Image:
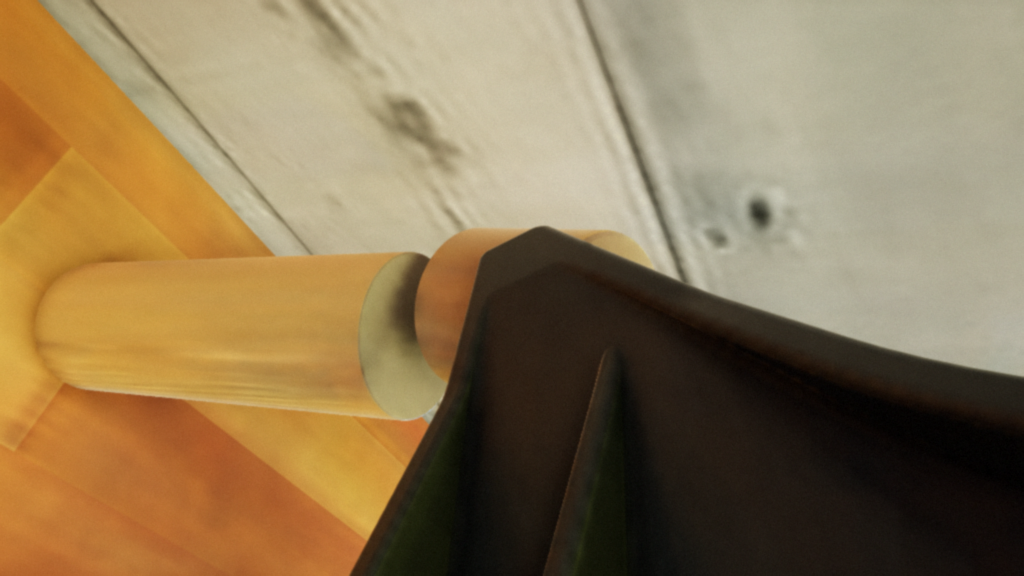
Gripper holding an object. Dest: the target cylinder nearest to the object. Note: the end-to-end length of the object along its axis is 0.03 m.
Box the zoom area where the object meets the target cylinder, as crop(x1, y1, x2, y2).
crop(230, 50, 640, 460)
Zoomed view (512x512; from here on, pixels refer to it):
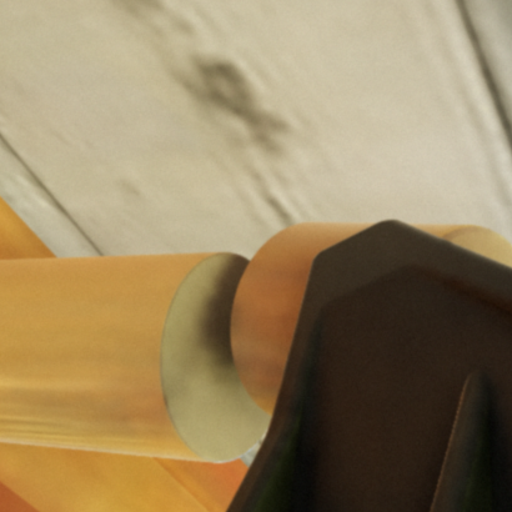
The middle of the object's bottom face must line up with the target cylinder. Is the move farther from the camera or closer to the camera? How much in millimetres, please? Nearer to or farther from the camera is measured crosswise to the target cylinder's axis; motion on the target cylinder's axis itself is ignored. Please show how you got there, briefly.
Leading end at [312, 323], target cylinder at [230, 356]
Gap along the axis ≈ 9.4 mm
Pushed straight on, it lands at [257, 322]
Its miss has a component of 26.3 px farther from the camera
Scale that way ≈ 4.08 px/mm
Offset = 26.3 / 4.08 = 6.4 mm
=> Closer, 6.4 mm
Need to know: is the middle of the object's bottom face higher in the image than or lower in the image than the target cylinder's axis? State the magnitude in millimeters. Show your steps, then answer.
Leading end at [312, 323], target cylinder at [230, 356]
Gap along the axis ≈ 9.4 mm
Pushed straight on, it lands at [257, 322]
Its miss has a component of 34.5 px up in the image
Scale that way ≈ 6.97 px/mm
Offset = 34.5 / 6.97 = 4.9 mm
=> Higher, 4.9 mm
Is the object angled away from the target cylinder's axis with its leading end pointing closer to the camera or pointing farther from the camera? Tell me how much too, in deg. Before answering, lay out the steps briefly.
If it were straight, the object would be seen about 58° from end-on
It's seen about 42° from end-on
Its tail end leans 58 - 42 = 16° closer to the camera, so its leading end points farther from the camera
=> Farther, 16 degrees
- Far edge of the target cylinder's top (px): [288, 356]
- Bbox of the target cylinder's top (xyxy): [162, 252, 287, 463]
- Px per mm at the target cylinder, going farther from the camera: 4.3
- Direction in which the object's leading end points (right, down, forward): [-0.69, -0.07, 0.72]
